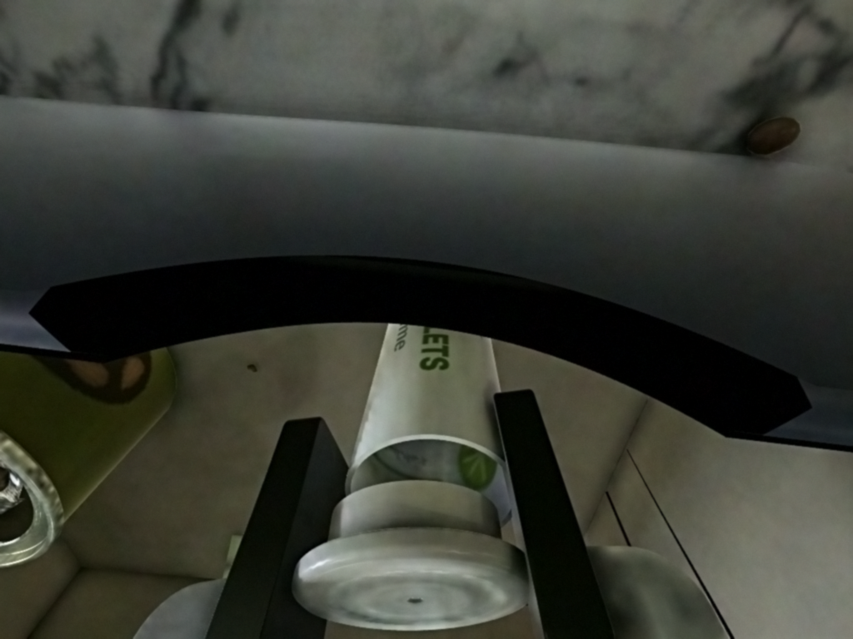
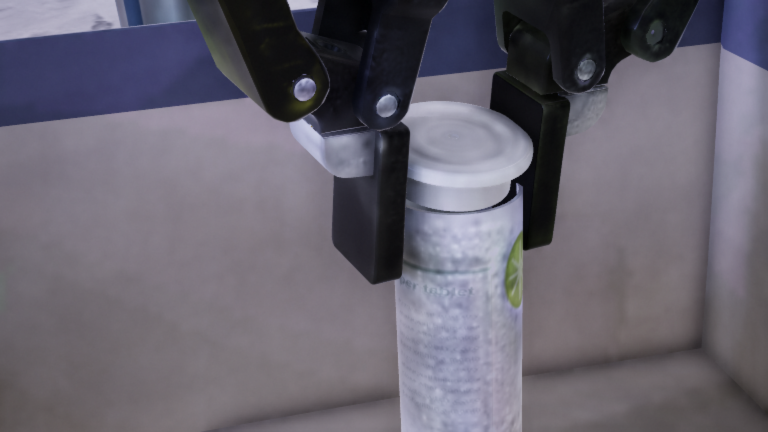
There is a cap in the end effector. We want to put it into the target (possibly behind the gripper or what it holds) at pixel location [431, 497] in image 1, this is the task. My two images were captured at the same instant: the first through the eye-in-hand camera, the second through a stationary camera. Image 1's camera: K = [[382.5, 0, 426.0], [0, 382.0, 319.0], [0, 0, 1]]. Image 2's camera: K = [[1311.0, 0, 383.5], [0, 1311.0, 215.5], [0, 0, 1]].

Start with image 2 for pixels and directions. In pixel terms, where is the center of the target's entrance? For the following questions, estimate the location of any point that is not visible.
[456, 189]
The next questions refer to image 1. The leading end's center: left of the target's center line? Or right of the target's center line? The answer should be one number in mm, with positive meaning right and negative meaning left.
-2.4
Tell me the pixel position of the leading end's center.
[415, 521]
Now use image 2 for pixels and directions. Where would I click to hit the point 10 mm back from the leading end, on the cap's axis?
[453, 139]
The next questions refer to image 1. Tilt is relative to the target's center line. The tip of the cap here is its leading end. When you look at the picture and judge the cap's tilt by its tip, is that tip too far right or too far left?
The tip is too far left.
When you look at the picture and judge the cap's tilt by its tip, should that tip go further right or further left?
The tip should go further right.
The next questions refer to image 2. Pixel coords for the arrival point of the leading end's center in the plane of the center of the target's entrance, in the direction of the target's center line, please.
[449, 193]
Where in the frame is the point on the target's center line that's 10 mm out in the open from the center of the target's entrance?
[455, 147]
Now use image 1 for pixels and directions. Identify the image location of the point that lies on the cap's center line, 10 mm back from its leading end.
[415, 593]
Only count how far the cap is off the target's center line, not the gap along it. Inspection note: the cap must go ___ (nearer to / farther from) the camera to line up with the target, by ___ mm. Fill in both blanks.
Nearer to, 1.9 mm
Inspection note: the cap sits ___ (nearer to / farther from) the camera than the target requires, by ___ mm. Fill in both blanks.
Farther from, 1.9 mm
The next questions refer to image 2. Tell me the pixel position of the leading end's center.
[448, 179]
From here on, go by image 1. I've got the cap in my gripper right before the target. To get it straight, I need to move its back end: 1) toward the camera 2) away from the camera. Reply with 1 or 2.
1
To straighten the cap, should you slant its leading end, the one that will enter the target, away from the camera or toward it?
away
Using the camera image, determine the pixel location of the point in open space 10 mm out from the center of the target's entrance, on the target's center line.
[429, 557]
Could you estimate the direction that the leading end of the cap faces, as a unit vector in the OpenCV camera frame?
[-0.02, -0.64, 0.77]
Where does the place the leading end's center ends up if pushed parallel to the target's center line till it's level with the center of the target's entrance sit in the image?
[417, 502]
